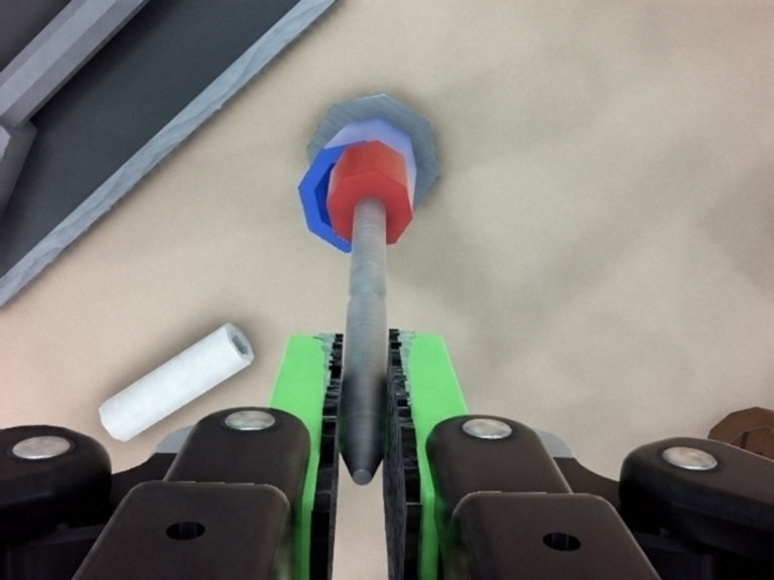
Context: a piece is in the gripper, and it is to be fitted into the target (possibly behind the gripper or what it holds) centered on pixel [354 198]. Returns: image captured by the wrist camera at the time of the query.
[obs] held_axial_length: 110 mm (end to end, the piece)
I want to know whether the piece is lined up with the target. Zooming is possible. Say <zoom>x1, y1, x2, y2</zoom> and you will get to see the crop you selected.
<zoom>220, 20, 520, 320</zoom>
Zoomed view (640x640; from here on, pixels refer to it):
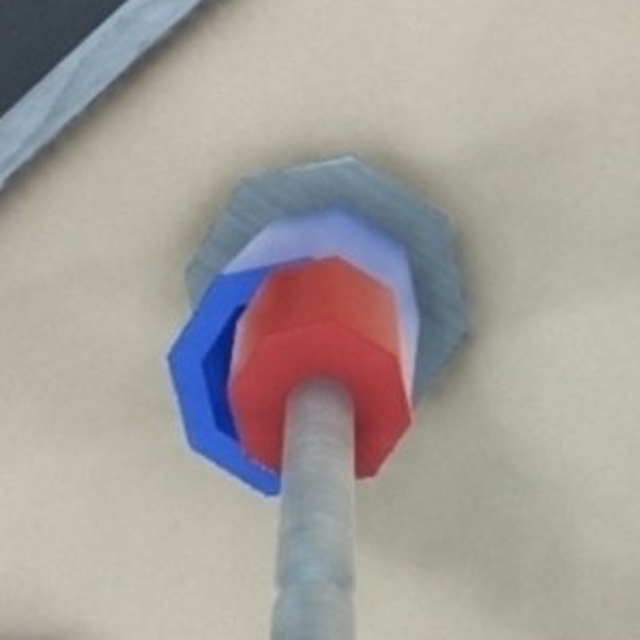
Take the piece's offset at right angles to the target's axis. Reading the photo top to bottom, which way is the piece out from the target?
Toward the top
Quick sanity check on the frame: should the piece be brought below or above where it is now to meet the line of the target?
Below
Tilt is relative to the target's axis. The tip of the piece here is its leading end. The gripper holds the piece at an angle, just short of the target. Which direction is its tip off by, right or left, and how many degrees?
Left, 3 degrees
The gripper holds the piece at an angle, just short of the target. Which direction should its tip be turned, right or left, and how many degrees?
Right, 3 degrees
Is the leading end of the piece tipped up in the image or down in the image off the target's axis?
Up
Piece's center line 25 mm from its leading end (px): (319, 423)
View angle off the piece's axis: 21 deg
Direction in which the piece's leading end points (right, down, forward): [-0.01, -0.47, 0.88]
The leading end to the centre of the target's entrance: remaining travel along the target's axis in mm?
Can't tell exactly from nearly end-on: probably 24 to 49 mm. A look from the side would help.
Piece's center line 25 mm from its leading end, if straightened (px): (305, 373)
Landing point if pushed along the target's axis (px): (337, 300)
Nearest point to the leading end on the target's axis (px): (266, 425)
